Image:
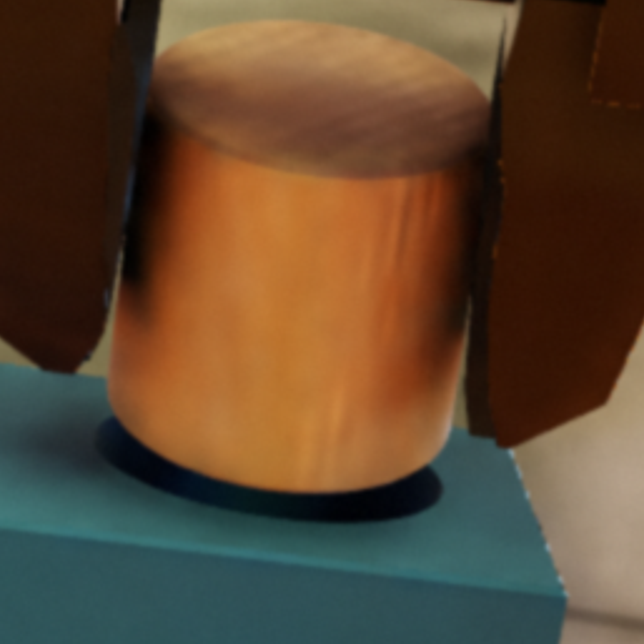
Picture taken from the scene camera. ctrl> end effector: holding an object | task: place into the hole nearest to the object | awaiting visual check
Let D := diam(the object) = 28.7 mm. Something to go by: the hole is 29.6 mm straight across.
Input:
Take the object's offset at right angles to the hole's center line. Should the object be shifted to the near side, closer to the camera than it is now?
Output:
No
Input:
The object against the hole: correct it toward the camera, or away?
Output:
away
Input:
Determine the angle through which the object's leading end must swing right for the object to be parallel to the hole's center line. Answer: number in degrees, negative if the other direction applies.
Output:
-1
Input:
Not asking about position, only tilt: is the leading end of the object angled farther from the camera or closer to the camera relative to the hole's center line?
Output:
farther
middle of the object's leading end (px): [277, 408]
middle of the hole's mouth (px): [268, 462]
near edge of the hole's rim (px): [259, 516]
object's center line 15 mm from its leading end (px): [299, 249]
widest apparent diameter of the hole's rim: 352 px
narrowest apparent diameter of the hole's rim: 105 px
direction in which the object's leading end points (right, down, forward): [-0.10, 0.88, 0.47]
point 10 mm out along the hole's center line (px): [286, 348]
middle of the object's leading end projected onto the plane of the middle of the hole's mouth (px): [267, 472]
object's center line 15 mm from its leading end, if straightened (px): [305, 236]
